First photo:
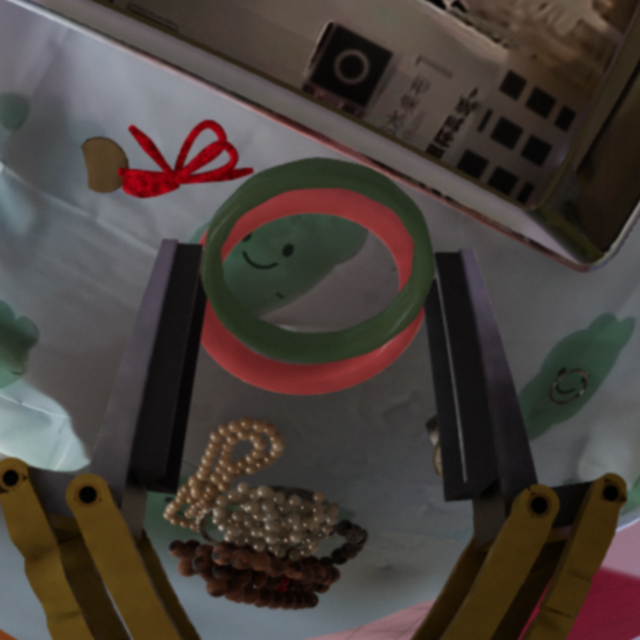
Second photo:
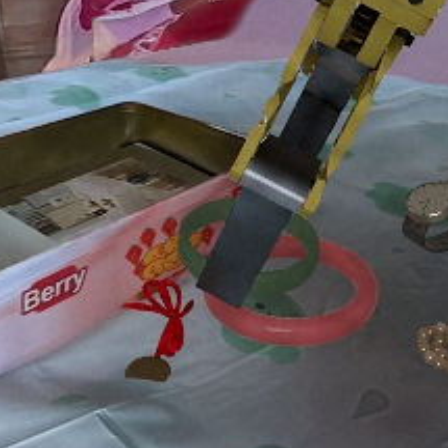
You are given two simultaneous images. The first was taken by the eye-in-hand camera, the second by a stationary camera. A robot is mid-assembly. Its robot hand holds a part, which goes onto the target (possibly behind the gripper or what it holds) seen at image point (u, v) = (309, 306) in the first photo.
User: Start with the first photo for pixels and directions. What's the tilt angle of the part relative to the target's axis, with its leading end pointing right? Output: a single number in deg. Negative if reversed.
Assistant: +3.3

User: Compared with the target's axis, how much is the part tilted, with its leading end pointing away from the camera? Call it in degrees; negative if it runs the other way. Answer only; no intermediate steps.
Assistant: -6.6

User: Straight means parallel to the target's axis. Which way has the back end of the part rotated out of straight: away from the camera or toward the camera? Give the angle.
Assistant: Away from the camera, 6.6°

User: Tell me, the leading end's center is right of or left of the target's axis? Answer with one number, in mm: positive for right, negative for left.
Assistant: +5

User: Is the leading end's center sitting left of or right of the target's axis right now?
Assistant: right

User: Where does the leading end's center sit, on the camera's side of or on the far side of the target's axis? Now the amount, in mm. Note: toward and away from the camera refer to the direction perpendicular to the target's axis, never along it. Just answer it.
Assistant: 22 mm to the camera's side
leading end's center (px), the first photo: (317, 258)
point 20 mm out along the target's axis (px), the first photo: (313, 339)
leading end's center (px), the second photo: (246, 253)
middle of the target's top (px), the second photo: (289, 274)
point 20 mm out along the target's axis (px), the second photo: (290, 239)
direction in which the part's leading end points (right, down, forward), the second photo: [-0.09, 0.85, 0.52]
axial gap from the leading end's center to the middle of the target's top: 7 mm
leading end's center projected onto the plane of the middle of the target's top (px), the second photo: (247, 266)
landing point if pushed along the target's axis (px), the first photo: (315, 247)
